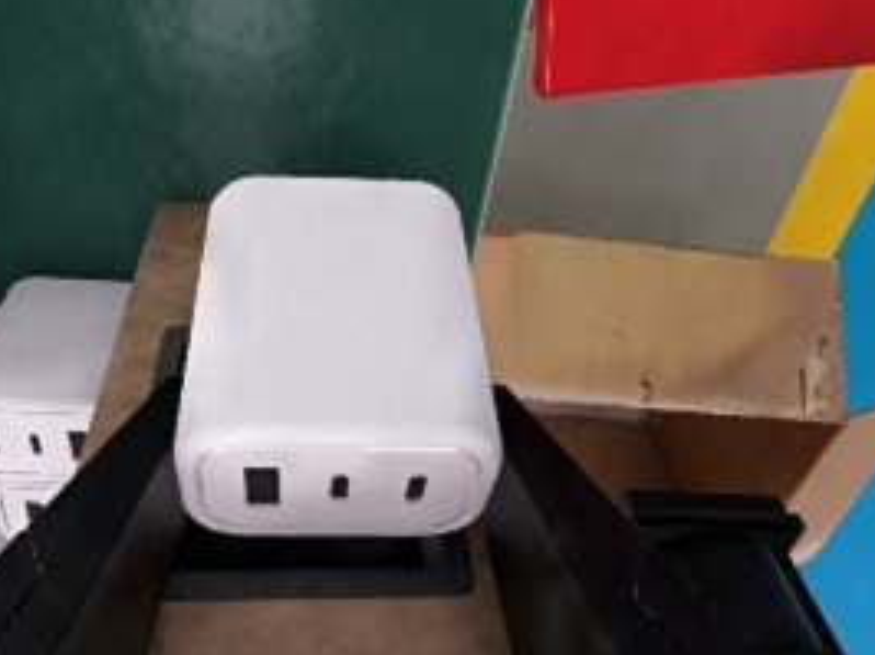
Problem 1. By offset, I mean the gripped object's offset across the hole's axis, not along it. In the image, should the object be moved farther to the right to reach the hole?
No

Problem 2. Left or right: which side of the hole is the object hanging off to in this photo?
right

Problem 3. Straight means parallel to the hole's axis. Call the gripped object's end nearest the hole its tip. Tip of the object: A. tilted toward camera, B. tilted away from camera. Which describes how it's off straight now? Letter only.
B

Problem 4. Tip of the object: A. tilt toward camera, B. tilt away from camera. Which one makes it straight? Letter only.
A
